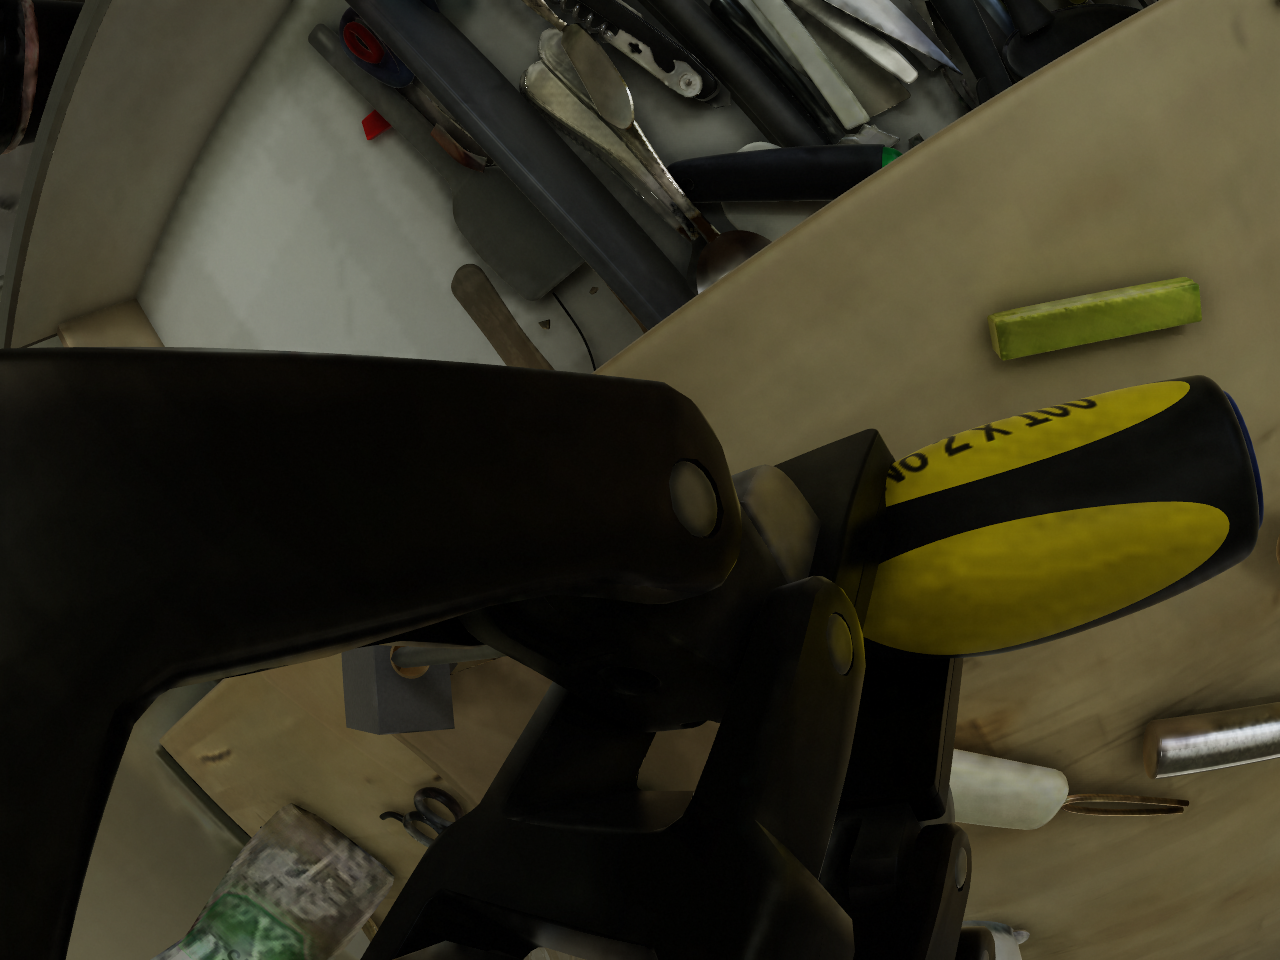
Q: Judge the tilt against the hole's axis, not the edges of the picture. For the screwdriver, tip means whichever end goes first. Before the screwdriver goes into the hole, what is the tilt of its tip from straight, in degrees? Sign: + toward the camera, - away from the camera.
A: +6°
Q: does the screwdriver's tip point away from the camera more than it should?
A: no
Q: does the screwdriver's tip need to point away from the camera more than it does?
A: yes
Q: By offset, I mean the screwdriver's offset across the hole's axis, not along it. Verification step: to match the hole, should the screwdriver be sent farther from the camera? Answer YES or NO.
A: YES
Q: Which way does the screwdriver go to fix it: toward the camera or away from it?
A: Away from the camera, 6 mm.
